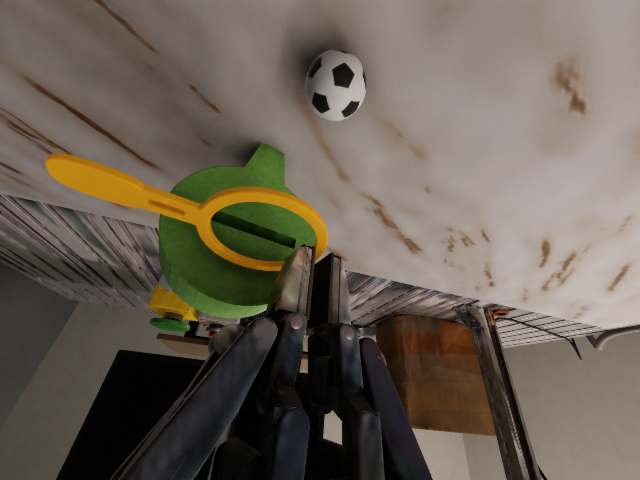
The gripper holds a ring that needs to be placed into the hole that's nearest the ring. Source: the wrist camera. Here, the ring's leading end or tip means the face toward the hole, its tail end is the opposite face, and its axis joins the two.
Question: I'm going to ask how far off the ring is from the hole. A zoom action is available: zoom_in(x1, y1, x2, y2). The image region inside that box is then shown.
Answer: zoom_in(120, 180, 330, 390)
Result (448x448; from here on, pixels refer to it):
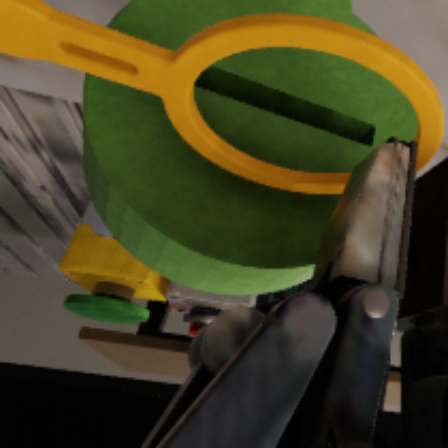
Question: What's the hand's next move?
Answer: Swing the ring's tail end 5° down in the image, pivoting on its leading end. Shift the ring 26.2 mm up in the image. Then guide it straight in.
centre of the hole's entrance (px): (278, 102)
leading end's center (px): (268, 180)
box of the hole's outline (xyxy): [162, 51, 375, 147]
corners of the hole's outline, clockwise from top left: (172, 51), (375, 125), (372, 147), (162, 74)
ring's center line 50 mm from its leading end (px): (341, 73)
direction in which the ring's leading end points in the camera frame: [-0.50, 0.50, 0.71]
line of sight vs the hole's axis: 33°
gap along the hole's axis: 3.0 mm
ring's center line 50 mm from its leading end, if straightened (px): (335, 90)
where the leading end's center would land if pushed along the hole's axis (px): (265, 184)
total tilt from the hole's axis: 5°
